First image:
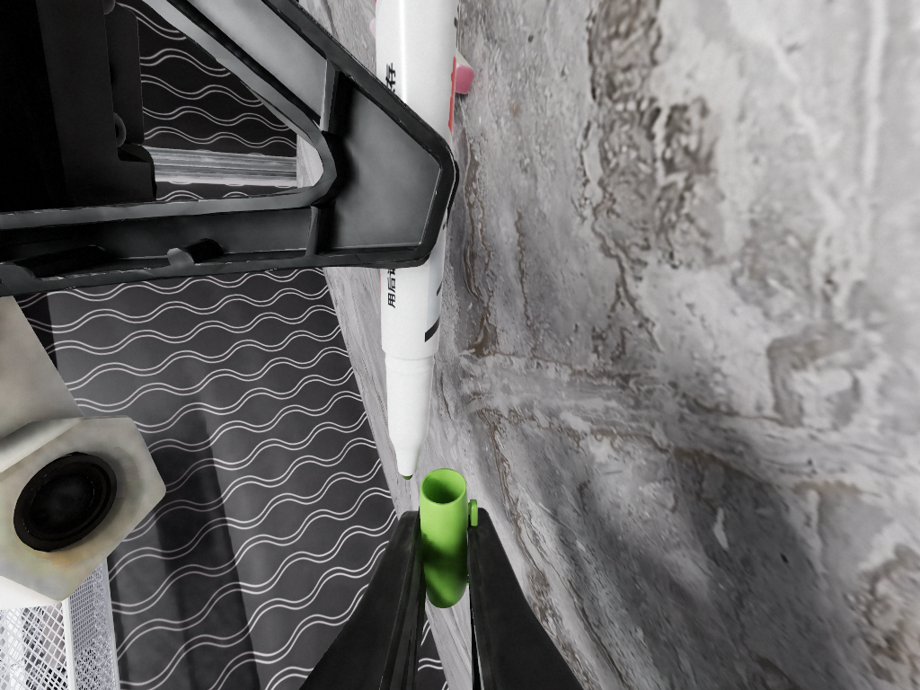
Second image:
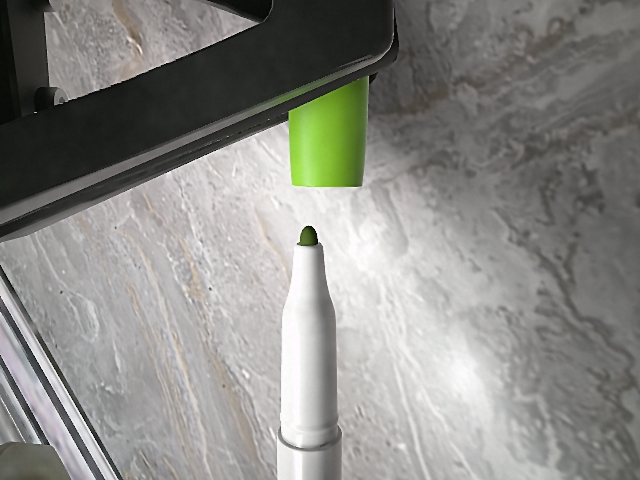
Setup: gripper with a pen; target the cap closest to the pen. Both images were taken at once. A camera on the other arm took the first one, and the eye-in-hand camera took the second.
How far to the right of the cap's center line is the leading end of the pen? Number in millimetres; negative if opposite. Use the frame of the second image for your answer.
-2.6
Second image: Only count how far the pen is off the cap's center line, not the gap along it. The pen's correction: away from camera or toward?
Away from the camera.
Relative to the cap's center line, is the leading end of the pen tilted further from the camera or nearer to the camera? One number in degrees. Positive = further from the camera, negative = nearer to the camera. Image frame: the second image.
-4.9
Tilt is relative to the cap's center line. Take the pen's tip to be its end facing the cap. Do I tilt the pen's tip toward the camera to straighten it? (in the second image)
No.
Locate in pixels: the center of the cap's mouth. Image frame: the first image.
[443, 485]
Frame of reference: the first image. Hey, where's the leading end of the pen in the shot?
[407, 478]
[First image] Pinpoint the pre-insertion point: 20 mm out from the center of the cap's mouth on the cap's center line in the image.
[441, 417]
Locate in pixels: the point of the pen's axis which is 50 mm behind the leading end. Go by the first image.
[412, 245]
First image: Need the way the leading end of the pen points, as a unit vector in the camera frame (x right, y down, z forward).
[-0.08, 0.90, 0.43]
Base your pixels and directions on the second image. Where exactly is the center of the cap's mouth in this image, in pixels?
[327, 185]
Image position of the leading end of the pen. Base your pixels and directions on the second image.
[308, 225]
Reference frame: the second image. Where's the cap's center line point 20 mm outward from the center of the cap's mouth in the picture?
[325, 312]
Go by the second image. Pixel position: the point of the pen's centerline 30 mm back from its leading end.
[309, 418]
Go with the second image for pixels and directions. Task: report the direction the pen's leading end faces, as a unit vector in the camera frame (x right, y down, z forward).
[0.00, -0.98, -0.22]
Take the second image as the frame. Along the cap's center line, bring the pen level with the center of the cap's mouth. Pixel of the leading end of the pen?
[309, 187]
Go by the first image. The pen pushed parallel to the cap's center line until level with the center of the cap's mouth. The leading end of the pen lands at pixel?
[409, 495]
